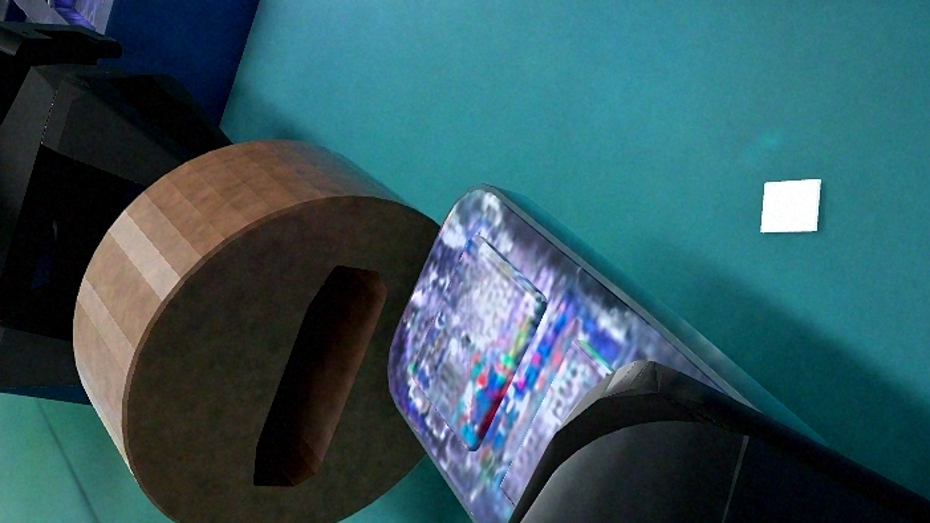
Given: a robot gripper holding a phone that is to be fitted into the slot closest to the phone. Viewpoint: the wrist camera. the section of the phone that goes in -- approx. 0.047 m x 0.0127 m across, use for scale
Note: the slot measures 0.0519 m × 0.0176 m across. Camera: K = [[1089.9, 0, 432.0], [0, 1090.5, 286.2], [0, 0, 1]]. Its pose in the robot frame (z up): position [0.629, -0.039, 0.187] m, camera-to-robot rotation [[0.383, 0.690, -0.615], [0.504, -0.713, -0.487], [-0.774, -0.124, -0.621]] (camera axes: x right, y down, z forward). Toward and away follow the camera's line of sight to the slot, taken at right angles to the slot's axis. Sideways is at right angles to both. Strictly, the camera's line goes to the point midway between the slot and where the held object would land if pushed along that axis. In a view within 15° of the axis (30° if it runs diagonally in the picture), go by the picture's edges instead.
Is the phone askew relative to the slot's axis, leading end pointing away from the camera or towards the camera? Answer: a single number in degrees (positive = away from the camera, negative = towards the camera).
4.6
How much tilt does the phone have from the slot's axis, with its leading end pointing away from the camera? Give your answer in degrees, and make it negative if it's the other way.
4.6
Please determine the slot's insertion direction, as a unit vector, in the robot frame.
[-0.95, -0.31, 0.00]
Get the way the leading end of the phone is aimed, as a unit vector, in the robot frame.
[-0.96, -0.26, -0.12]
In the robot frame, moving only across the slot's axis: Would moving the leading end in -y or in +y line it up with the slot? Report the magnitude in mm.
30.5 mm -y
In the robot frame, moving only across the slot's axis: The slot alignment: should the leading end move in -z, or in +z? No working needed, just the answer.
+z
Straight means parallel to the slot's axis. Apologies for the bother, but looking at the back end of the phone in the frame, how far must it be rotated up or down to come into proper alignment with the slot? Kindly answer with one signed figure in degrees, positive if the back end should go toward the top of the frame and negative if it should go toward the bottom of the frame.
+5.9°
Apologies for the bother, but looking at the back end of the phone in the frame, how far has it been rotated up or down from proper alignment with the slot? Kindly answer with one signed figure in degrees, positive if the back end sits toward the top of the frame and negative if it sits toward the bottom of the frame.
-5.9°
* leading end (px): (437,278)
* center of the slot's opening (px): (318,381)
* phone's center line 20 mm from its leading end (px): (483,328)
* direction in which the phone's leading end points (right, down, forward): [-0.41, -0.46, 0.79]
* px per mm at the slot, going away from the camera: 3.6
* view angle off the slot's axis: 41.7°
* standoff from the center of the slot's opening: 15.3 mm
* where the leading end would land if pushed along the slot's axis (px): (398,246)
